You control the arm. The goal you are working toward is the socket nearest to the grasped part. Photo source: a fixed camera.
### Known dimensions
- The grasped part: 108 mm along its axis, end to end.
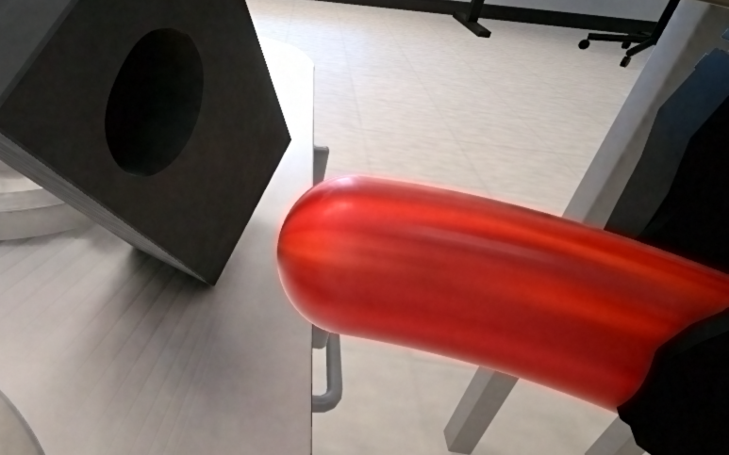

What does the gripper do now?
Swing the grasped part's back end 15° closer to the camera, pivoting on its leading end. Move the grasped part 12 mm up in the image and 3 mm closer to the camera. Then slide it straight in.
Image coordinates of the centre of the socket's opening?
(160, 105)
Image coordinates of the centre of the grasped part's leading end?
(282, 225)
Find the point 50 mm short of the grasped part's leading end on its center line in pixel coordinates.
(587, 343)
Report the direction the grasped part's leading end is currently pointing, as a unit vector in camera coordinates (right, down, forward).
[-0.92, -0.36, 0.14]
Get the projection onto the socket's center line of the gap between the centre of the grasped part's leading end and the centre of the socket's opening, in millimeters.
29 mm
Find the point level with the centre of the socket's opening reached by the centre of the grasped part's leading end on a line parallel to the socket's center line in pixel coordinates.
(148, 171)
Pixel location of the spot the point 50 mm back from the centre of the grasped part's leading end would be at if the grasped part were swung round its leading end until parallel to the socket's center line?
(634, 368)
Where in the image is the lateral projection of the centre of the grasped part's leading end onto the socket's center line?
(302, 151)
